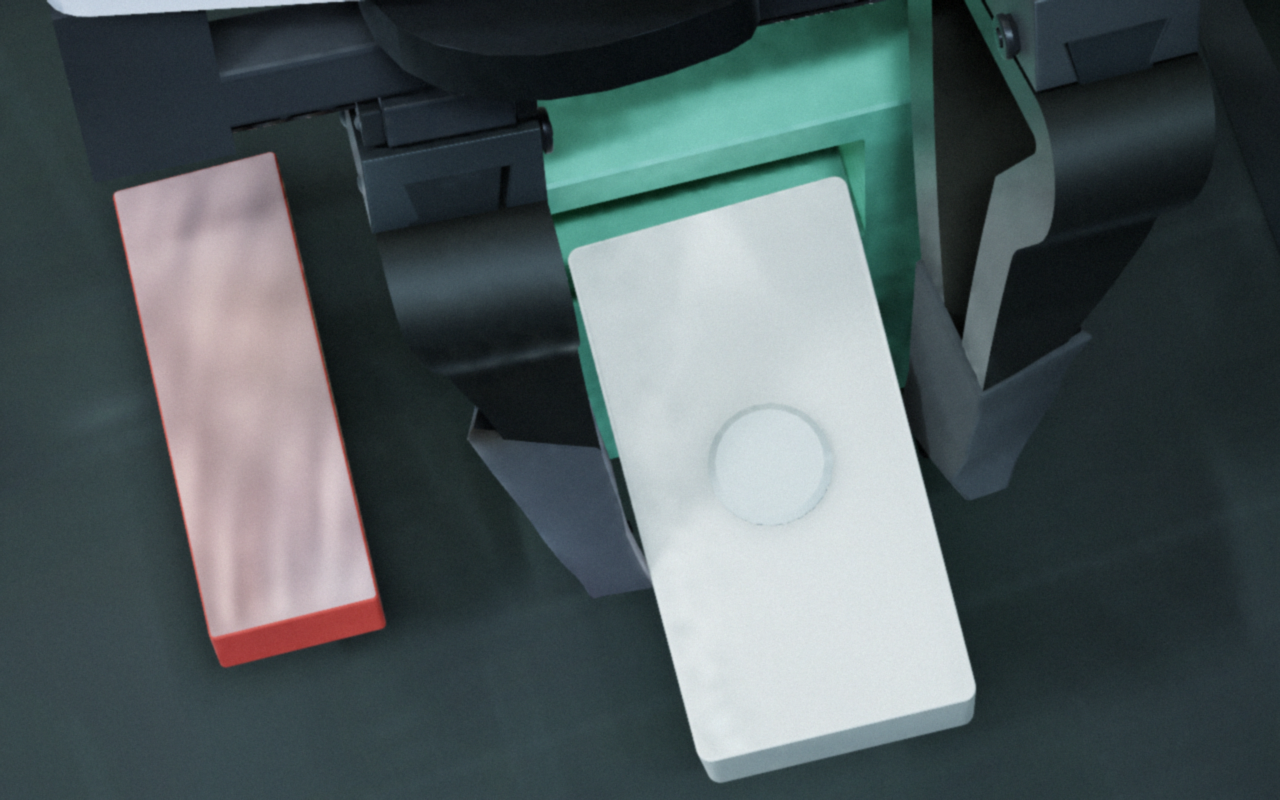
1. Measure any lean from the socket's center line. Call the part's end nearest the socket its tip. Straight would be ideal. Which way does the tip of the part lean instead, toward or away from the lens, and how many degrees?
Toward the lens, 12°
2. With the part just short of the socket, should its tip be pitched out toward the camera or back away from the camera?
Back away from the camera
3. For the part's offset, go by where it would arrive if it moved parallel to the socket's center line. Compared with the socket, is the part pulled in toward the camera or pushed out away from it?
Pulled in
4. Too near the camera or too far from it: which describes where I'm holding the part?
Too near the camera.
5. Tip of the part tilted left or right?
Right
